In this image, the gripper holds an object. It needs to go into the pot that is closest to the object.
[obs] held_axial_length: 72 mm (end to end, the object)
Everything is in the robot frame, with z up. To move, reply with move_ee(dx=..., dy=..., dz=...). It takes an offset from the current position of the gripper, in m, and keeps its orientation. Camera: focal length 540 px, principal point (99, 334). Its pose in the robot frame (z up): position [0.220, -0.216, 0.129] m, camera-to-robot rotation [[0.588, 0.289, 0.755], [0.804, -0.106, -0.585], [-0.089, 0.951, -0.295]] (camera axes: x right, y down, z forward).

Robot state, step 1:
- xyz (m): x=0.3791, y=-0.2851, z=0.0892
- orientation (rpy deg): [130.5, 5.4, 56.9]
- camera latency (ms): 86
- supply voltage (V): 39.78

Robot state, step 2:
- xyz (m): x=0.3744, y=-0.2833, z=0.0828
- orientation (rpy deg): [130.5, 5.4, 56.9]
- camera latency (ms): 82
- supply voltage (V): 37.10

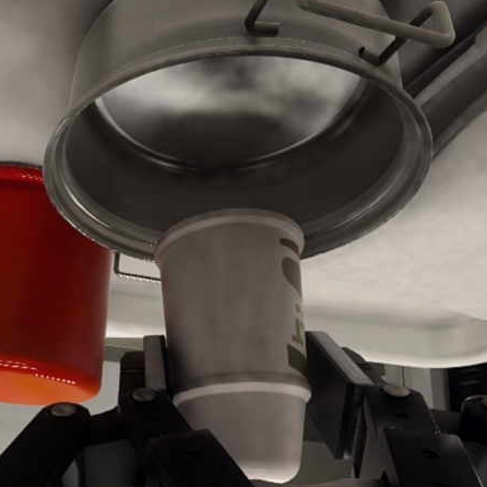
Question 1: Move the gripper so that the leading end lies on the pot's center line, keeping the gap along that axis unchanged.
move_ee(dx=-0.0238, dy=0.0091, dz=0.0000)
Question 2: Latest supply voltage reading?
37.10 V
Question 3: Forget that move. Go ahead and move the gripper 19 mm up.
move_ee(dx=0.0000, dy=0.0000, dz=0.0190)
